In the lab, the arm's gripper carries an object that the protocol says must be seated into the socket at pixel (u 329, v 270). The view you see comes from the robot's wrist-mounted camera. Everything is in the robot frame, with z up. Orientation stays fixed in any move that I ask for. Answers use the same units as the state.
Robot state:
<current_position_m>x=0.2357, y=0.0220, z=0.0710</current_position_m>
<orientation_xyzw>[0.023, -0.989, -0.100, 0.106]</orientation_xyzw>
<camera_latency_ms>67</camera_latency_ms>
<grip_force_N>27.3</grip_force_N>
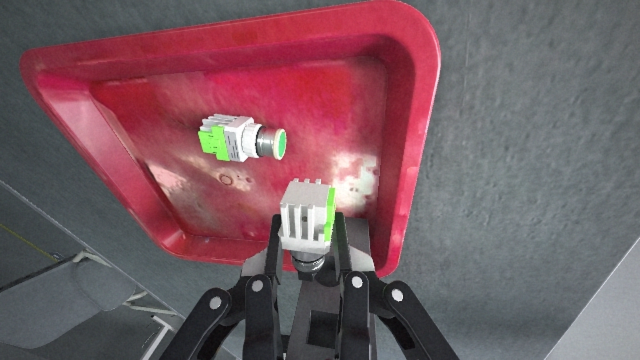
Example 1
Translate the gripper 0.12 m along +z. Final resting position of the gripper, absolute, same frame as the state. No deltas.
x=0.2357, y=0.0220, z=0.1910
